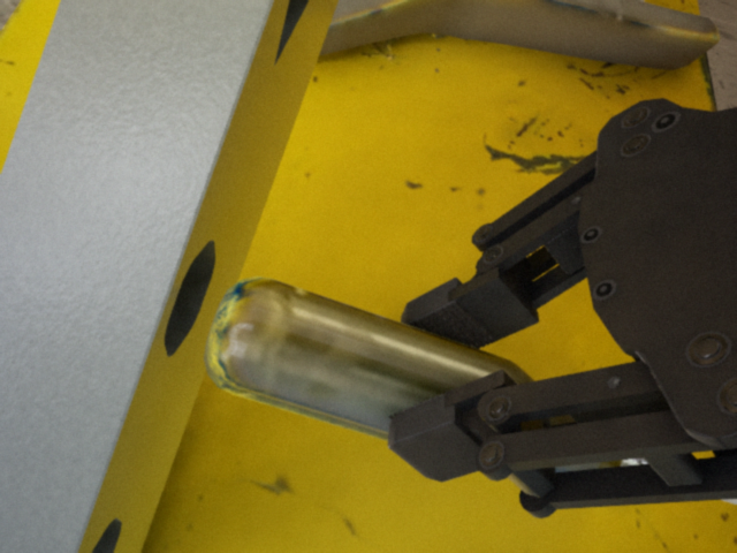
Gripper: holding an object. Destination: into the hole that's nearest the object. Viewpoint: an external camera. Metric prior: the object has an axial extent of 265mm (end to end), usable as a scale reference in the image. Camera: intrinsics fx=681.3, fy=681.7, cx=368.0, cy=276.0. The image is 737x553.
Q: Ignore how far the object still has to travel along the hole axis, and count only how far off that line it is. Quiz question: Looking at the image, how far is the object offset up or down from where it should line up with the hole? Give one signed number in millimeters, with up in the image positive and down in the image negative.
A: -4 mm
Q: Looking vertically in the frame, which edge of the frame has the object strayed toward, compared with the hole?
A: The bottom edge
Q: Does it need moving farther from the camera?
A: Yes.
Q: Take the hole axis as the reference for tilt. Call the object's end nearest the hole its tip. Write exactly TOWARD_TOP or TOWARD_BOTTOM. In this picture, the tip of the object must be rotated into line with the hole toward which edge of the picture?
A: TOWARD_TOP
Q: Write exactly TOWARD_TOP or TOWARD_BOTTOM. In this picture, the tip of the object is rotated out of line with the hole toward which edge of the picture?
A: TOWARD_BOTTOM
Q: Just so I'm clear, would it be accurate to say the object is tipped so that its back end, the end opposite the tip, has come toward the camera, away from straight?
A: No
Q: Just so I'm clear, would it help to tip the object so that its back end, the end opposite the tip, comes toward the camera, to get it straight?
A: Yes
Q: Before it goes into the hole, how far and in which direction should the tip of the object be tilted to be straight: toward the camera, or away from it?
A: 9° away from the camera
